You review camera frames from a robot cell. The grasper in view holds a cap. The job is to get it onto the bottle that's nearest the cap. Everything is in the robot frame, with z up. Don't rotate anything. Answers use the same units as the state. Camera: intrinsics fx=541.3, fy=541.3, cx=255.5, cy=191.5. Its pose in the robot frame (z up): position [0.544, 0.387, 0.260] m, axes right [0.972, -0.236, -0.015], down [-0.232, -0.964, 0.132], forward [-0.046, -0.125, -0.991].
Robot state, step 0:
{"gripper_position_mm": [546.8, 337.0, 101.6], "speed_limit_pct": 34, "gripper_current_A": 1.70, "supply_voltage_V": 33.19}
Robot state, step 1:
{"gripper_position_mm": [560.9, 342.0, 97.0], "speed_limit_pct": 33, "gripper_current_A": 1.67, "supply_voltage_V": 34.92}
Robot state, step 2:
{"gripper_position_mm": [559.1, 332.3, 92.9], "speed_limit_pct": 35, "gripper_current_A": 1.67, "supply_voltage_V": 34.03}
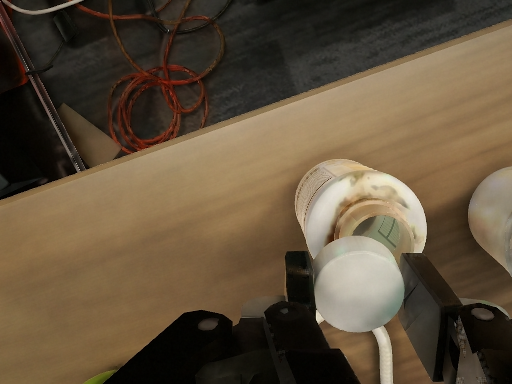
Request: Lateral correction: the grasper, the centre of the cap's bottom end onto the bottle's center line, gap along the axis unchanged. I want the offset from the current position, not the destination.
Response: [10.6, 6.6, 0.0]

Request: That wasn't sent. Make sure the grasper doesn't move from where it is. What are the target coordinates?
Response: [559.1, 332.3, 92.9]
